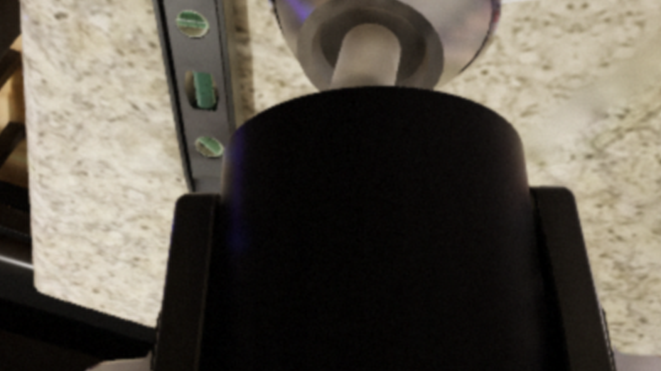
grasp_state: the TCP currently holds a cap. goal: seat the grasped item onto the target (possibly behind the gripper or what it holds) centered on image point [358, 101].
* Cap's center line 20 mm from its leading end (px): x=376, y=276
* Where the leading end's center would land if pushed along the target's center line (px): x=383, y=106
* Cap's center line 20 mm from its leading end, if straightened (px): x=353, y=256
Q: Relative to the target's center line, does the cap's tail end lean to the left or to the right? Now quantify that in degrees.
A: 13 degrees right
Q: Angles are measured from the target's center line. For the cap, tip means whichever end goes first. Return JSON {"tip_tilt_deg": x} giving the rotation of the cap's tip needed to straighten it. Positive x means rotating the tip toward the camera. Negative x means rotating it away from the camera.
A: {"tip_tilt_deg": -16}
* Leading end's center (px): x=371, y=165
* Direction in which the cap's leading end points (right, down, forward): [0.00, -0.86, 0.50]
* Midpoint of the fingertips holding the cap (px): x=372, y=207
